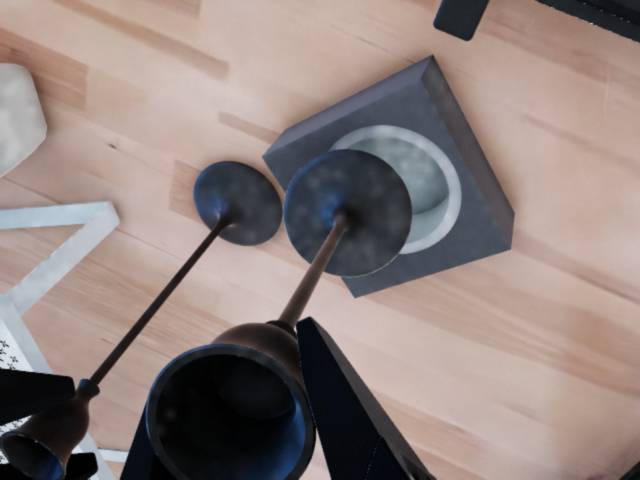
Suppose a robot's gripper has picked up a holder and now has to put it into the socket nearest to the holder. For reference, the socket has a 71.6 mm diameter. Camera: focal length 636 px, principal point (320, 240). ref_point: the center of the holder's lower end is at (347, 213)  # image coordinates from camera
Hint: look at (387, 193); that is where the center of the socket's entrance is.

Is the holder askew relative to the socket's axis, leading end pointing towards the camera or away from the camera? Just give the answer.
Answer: away
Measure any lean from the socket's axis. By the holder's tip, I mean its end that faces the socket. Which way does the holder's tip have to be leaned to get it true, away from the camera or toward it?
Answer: Toward
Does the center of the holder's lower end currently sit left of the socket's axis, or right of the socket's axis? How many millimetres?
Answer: 15.3 mm left
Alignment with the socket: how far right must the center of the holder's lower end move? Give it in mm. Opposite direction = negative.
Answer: +15.3
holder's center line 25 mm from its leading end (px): (342, 222)
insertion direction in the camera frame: [0.30, -0.53, 0.79]
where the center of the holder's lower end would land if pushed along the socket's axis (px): (364, 181)
